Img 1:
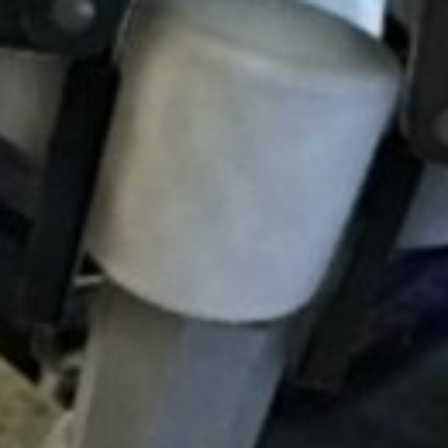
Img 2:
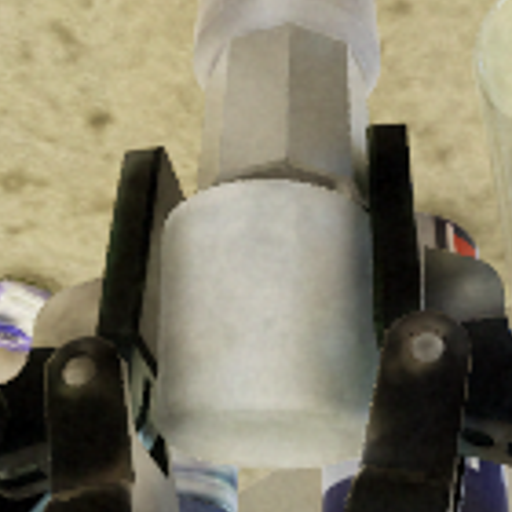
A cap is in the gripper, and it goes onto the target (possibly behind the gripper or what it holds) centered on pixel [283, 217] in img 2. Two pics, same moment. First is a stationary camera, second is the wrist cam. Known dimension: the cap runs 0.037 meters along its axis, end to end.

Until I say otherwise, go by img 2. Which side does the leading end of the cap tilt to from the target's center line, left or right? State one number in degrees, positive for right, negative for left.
-1
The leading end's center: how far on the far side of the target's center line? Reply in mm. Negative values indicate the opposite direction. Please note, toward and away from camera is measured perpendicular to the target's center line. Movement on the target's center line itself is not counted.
0
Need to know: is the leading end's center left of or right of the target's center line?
left
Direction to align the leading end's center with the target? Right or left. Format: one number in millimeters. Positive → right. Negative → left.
2
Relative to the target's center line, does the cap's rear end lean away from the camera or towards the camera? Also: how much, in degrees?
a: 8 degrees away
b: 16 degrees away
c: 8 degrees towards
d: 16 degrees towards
a
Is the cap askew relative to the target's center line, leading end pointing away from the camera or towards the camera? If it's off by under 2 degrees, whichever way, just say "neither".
towards
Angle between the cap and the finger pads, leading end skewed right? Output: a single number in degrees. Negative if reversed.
1
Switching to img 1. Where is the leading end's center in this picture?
(199, 252)
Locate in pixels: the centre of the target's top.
(207, 274)
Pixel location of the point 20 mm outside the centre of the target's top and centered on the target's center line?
(246, 149)
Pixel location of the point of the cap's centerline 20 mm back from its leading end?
(236, 132)
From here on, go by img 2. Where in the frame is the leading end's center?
(270, 230)
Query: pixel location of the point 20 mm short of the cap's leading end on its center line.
(269, 341)
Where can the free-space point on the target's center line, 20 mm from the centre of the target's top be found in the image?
(281, 319)
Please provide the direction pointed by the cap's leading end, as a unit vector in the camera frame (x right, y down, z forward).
[-0.02, -0.82, 0.57]
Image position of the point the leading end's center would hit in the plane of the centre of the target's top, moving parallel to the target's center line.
(271, 216)
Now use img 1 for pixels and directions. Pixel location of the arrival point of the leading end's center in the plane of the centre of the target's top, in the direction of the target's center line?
(194, 269)
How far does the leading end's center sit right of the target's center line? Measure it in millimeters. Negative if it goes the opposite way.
-2
